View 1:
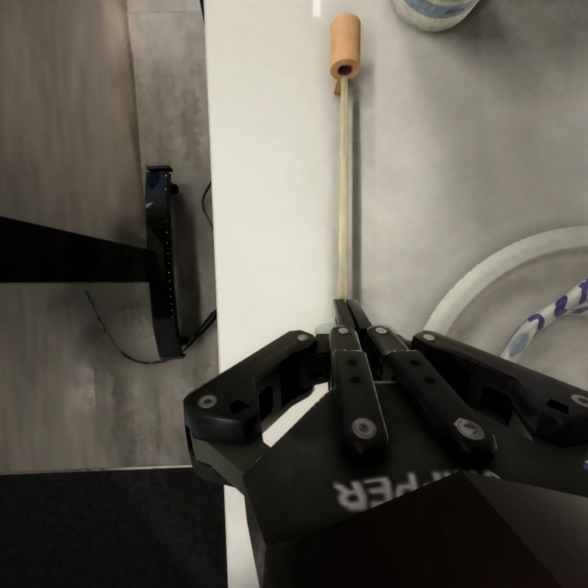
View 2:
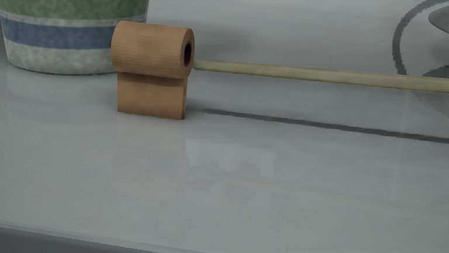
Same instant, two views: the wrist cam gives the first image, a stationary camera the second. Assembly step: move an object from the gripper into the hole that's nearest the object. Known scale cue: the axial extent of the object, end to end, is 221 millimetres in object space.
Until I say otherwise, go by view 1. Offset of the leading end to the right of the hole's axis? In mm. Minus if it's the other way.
0

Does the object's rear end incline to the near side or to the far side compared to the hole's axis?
Near side

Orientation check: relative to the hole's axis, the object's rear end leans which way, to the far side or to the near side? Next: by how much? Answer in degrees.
Near side, 1.7°

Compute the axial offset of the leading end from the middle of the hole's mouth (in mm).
2 mm

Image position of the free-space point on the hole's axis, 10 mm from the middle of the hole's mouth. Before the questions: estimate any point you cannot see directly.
[344, 87]

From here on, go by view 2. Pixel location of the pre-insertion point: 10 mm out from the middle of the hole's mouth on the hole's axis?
[216, 57]

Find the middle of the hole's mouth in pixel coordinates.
[187, 53]

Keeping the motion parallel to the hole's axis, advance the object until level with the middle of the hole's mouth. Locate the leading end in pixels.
[187, 63]

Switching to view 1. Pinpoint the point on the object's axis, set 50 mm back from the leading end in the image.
[343, 163]

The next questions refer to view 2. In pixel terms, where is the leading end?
[193, 64]

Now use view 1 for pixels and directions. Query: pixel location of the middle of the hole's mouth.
[344, 70]

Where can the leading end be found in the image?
[344, 78]

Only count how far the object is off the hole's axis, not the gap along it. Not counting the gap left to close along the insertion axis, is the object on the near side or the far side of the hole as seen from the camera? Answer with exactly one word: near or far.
far

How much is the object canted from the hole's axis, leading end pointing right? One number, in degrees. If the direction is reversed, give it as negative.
-0.4

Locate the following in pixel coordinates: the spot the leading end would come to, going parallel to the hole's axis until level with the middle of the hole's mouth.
[344, 74]

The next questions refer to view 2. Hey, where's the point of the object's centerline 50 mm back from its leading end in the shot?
[344, 77]
